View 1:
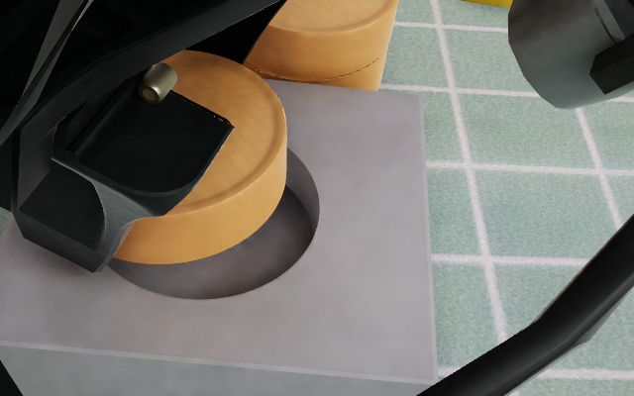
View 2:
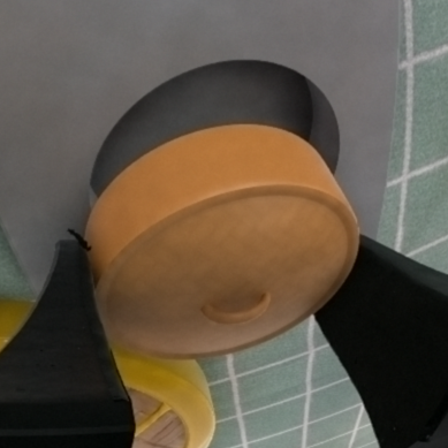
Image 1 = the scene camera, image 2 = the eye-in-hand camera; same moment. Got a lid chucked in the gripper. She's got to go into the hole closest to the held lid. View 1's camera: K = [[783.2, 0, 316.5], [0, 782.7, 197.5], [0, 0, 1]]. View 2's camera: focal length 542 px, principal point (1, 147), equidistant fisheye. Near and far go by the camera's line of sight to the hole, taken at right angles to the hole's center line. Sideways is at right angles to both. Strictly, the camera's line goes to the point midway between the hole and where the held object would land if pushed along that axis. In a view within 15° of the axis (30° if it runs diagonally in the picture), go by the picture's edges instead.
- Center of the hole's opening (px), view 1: (203, 201)
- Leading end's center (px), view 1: (171, 172)
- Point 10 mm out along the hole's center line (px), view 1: (203, 176)
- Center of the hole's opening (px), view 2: (221, 182)
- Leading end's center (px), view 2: (212, 229)
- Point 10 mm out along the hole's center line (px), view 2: (234, 210)
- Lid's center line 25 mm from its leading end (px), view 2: (240, 317)
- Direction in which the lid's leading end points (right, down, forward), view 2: [0.02, -0.62, 0.78]
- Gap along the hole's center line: 5 mm
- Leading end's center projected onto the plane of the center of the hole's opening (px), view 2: (207, 215)
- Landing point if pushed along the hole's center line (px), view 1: (172, 185)
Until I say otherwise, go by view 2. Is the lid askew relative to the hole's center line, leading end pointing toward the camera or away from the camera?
Toward
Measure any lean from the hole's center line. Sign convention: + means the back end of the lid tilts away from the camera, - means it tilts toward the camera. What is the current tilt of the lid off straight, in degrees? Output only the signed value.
+3
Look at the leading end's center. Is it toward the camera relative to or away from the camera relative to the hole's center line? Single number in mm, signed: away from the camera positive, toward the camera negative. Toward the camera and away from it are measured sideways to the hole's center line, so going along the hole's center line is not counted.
8
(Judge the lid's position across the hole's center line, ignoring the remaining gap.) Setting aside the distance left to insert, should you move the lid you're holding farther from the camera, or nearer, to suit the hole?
Nearer
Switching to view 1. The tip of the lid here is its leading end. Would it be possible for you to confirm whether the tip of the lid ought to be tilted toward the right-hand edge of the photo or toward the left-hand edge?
It ought to be tilted toward the left-hand edge.
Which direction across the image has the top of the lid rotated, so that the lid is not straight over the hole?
Left
